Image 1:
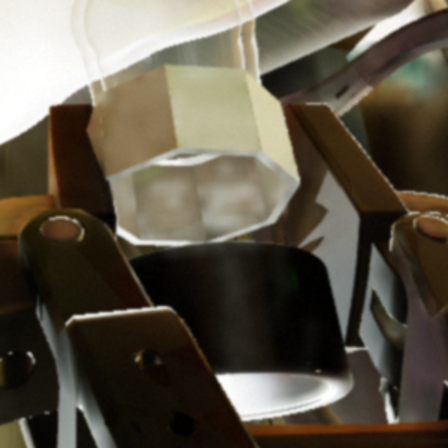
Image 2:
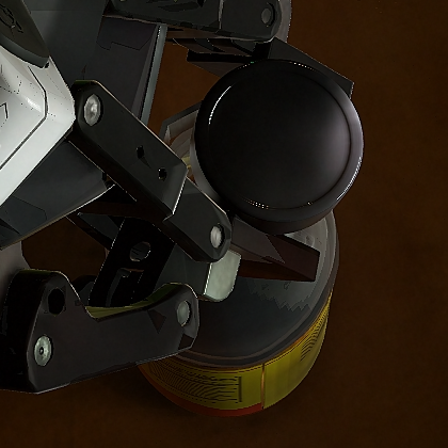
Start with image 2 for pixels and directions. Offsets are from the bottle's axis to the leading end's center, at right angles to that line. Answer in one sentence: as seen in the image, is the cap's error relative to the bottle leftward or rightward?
Its error is rightward.
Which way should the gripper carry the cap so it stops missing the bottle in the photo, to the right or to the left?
It should carry it to the left.
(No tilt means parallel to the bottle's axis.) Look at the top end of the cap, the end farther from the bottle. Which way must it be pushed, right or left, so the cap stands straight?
Left
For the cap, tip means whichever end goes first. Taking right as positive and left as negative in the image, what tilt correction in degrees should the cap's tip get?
7°
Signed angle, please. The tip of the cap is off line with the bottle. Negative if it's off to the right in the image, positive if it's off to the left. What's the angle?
7°
